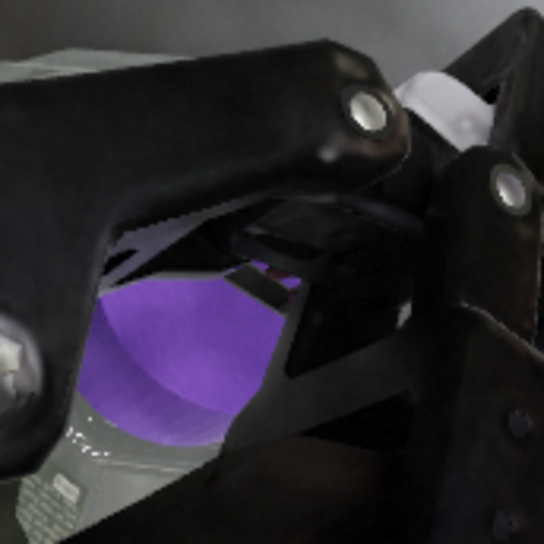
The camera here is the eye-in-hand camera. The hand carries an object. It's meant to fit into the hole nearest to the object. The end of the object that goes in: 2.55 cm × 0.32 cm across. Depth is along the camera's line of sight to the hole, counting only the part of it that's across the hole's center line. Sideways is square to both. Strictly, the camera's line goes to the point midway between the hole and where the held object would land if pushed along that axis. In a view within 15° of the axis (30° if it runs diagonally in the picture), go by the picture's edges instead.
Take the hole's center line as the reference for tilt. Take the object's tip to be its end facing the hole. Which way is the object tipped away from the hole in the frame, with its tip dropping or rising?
rising
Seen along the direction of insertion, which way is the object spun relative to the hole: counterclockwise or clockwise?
It's spun clockwise.
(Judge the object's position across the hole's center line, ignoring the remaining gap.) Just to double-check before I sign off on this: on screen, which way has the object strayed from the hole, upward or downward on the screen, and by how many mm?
Downward, 1 mm
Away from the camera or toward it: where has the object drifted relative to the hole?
Toward it
